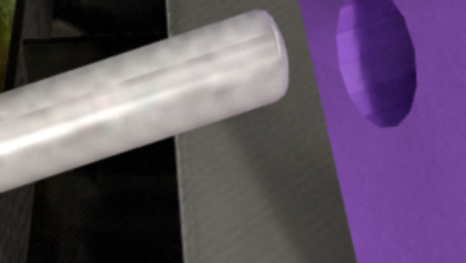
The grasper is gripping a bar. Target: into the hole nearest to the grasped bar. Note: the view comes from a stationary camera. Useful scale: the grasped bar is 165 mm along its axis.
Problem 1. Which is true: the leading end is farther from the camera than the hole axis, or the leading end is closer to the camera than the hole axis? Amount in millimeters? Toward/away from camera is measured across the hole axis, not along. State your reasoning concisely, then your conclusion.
Leading end at (276, 52), hole at (374, 59)
Gap along the axis ≈ 12.3 mm
Pushed straight in, it lands at (383, 16)
Its miss has a component of 18.2 px closer to the camera
Scale that way ≈ 5.39 px/mm
Offset = 18.2 / 5.39 = 3.4 mm
Final answer: closer, 3.4 mm
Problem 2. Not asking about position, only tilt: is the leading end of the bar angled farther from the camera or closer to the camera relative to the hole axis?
closer
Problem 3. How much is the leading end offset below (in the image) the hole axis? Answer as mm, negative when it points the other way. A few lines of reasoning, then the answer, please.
Leading end at (276, 52), hole at (374, 59)
Gap along the axis ≈ 12.3 mm
Pushed straight in, it lands at (383, 16)
Its miss has a component of 37.8 px up in the image
Scale that way ≈ 9.89 px/mm
Offset = 37.8 / 9.89 = 3.8 mm
Final answer: -3.8
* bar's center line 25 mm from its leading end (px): (40, 127)
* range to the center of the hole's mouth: 10.9 cm
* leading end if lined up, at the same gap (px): (272, 94)
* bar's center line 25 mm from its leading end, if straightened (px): (46, 131)
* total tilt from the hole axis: 9 degrees
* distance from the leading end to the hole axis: 5.1 mm
